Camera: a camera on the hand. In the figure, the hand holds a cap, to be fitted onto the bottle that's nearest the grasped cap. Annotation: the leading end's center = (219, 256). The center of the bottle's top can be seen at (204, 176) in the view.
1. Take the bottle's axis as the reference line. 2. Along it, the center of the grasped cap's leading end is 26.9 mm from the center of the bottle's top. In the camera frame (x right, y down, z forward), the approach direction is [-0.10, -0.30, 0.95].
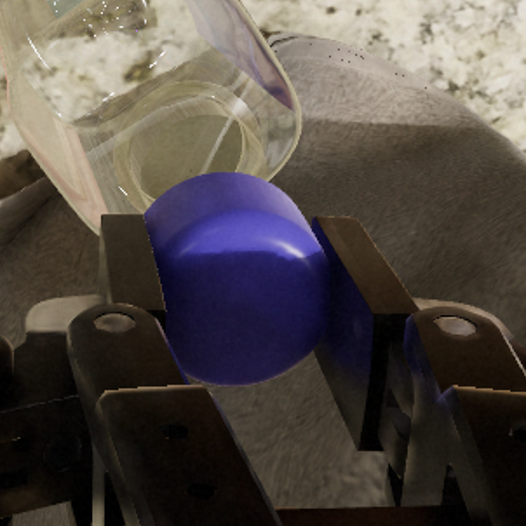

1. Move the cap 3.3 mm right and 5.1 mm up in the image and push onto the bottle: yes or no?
No. Swing the cap's rear end 4° right, pivoting on its leading end. Then make that move, and slide it straight on.
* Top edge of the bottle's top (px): (207, 113)
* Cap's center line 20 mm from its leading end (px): (242, 311)
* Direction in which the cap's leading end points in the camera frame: [-0.03, -0.32, 0.95]
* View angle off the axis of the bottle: 23°
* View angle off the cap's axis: 27°
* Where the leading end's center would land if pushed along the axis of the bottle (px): (187, 201)
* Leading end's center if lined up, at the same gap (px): (239, 228)
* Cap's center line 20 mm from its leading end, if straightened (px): (251, 308)
